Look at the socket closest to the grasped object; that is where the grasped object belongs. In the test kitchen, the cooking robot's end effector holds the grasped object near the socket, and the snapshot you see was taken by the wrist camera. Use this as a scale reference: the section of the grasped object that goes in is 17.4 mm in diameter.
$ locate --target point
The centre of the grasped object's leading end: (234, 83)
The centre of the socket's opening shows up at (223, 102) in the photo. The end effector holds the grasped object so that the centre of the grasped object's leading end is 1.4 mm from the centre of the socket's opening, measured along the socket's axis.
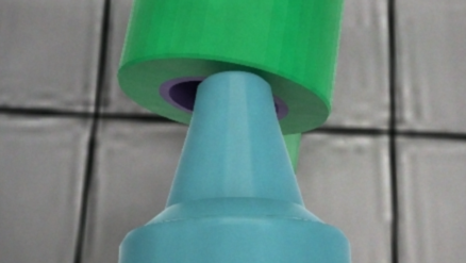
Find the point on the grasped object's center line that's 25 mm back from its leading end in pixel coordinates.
(235, 241)
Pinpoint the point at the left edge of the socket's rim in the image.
(168, 92)
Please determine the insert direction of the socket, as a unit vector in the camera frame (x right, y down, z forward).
[0.15, -0.96, 0.26]
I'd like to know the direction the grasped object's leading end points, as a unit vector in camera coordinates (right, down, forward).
[-0.02, -0.95, 0.30]
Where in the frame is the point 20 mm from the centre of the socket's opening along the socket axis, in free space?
(205, 211)
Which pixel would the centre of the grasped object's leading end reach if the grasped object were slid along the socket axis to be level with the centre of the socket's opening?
(235, 75)
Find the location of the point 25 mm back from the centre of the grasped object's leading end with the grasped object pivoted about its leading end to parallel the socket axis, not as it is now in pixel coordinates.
(208, 240)
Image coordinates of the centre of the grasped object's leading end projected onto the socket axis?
(222, 109)
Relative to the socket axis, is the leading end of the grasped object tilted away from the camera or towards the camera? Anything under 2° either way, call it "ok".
Away
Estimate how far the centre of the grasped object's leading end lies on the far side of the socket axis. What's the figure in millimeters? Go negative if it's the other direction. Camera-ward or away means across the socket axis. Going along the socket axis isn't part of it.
-13.9
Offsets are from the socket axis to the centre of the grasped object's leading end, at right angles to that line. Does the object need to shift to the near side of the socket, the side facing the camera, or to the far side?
far
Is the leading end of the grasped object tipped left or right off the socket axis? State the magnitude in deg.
Left, 9.0°
